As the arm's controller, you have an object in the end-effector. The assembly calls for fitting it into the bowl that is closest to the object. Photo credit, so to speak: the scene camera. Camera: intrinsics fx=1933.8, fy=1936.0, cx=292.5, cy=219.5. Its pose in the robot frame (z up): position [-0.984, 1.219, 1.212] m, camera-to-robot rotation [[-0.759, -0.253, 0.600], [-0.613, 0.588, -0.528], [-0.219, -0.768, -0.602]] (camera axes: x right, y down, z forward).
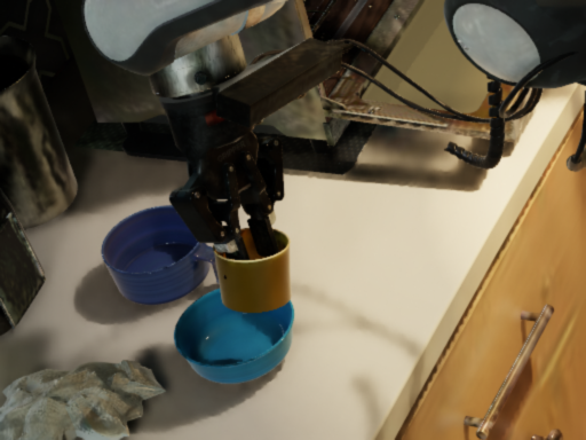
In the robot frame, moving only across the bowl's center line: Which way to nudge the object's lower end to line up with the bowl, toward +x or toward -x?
+x
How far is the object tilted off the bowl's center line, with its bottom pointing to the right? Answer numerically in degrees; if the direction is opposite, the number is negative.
-10
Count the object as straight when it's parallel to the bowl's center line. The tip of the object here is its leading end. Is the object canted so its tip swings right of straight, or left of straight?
Left
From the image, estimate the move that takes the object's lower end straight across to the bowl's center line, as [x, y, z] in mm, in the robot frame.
[36.5, 6.7, 0.0]
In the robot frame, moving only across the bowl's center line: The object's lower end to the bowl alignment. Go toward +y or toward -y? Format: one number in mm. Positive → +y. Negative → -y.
6.7
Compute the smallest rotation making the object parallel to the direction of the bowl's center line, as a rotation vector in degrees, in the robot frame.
[-14, -2, 0]
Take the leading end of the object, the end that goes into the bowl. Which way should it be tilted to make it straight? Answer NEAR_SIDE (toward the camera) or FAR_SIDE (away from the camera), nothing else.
FAR_SIDE
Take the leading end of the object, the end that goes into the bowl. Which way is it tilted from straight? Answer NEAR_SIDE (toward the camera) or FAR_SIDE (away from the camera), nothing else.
NEAR_SIDE
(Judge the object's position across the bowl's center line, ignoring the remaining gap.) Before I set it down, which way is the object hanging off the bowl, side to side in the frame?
Right
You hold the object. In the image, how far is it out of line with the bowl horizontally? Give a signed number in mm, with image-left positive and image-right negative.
-28.1 mm
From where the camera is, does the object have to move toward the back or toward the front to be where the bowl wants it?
back
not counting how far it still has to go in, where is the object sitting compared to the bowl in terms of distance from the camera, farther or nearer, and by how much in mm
nearer, 24.3 mm
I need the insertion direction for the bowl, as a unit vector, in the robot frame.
[0.00, 0.00, -1.00]
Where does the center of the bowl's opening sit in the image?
[233, 323]
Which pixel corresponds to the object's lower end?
[256, 297]
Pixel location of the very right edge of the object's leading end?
[291, 292]
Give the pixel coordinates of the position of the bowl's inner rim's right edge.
[290, 305]
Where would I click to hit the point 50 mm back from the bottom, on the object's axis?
[251, 249]
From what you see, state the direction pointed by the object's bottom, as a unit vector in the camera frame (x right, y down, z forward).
[0.09, 0.90, 0.43]
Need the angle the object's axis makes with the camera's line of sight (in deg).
63°
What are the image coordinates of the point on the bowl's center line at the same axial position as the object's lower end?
[223, 291]
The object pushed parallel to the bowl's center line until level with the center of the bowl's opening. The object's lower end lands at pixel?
[266, 330]
